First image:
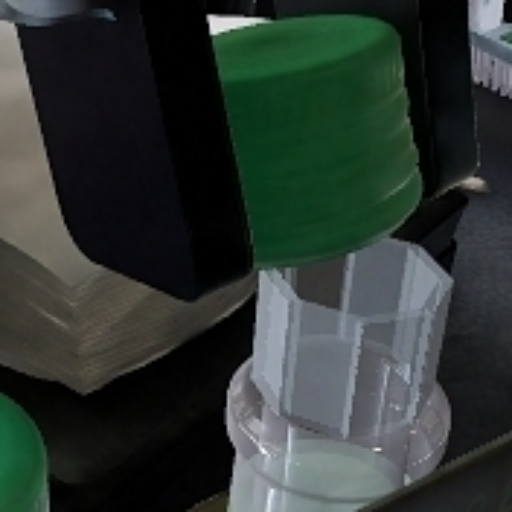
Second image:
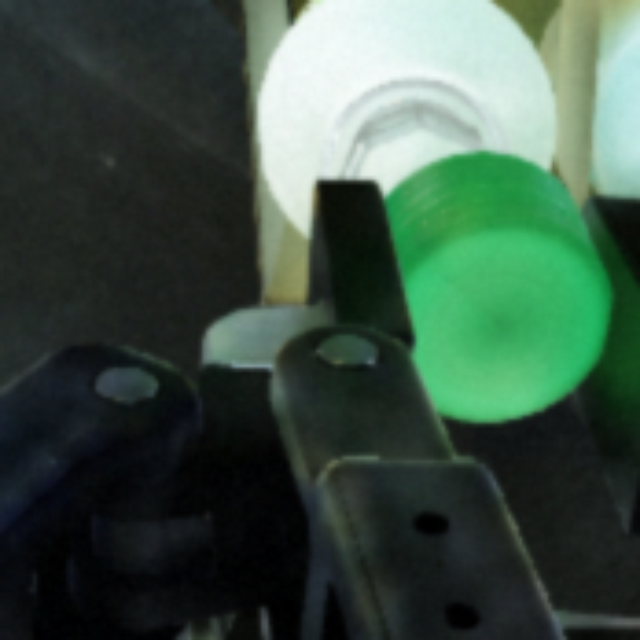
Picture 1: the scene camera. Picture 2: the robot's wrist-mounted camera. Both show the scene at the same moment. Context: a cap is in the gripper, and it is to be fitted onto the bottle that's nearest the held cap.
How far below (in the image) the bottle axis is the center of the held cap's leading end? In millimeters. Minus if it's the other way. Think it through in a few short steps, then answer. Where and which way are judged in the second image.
Leading end at (472, 247), bottle at (422, 203)
Gap along the axis ≈ 5.9 mm
Pushed straight on, it lands at (469, 236)
Its miss has a component of 32.1 px toward the bottom of the picture
Scale that way ≈ 8.43 px/mm
Offset = 32.1 / 8.43 = 3.8 mm
Answer: +3.8

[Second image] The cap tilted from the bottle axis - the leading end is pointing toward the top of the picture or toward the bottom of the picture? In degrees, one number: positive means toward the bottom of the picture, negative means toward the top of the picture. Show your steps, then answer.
Leading end at (472, 247)
10 mm back along its center line: (486, 290)
If it were straight, that would be at (478, 267)
The difference has a component of 23.5 px toward the bottom of the picture
At about 9.1 px/mm, that's 23.5 / 9.1 = 2.6 mm
Its back end leans asin(2.6 / 10) = 15° that way, so its leading end points toward the top of the picture
Answer: -15

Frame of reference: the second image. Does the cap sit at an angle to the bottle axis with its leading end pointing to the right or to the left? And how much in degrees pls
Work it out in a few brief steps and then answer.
Leading end at (472, 247)
10 mm back along its center line: (486, 290)
If it were straight, that would be at (478, 267)
The difference has a component of 8.9 px to the right
At about 9.28 px/mm, that's 8.9 / 9.28 = 1.0 mm
Its back end leans asin(1.0 / 10) = 6° that way, so its leading end points to the left
Answer: 6° left

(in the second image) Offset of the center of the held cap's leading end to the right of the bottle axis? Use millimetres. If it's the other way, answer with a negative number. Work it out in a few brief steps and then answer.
Leading end at (472, 247), bottle at (422, 203)
Gap along the axis ≈ 5.9 mm
Pushed straight on, it lands at (469, 236)
Its miss has a component of 47.8 px to the right
Scale that way ≈ 8.54 px/mm
Offset = 47.8 / 8.54 = 5.6 mm
Answer: +5.6

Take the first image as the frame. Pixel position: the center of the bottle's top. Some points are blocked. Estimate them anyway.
(356, 273)

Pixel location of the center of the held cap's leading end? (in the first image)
(298, 223)

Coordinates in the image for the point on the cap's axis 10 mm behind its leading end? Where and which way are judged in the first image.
(281, 127)

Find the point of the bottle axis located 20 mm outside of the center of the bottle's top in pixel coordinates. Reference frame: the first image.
(381, 91)

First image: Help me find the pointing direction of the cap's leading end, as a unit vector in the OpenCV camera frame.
[0.16, 0.87, 0.46]

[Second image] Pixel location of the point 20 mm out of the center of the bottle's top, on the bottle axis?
(429, 239)

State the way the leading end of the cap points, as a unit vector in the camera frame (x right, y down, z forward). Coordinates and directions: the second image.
[-0.01, -0.44, 0.90]

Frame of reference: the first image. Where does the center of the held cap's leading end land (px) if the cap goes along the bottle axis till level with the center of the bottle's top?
(293, 274)

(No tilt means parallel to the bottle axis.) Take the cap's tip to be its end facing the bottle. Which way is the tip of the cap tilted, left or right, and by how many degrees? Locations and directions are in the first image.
Right, 15 degrees

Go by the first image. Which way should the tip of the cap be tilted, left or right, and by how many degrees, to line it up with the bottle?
Left, 15 degrees

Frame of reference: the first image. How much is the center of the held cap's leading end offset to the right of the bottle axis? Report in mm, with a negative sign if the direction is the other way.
-6.5

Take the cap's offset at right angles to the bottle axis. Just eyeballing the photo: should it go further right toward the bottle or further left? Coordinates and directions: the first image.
It should go further right.
